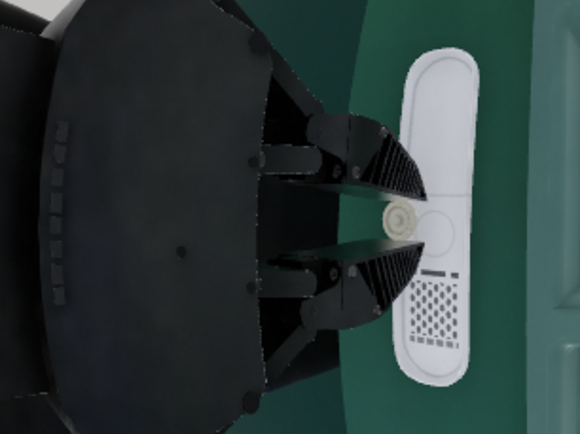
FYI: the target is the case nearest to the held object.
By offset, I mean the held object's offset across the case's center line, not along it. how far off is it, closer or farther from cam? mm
farther, 14.2 mm
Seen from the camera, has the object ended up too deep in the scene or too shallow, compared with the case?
Too deep
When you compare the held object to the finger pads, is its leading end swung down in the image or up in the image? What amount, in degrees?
Hard to tell from this view: somewhere between 6° up and 51° down. A closer look or another angle would help.
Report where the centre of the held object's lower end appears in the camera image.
(400, 220)
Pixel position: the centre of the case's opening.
(428, 215)
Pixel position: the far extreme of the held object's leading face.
(383, 219)
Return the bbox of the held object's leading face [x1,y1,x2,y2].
[383, 199, 418, 241]
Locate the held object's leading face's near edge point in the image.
(418, 221)
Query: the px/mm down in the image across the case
2.3
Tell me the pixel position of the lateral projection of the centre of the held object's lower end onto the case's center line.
(428, 215)
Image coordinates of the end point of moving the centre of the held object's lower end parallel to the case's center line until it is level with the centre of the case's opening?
(401, 220)
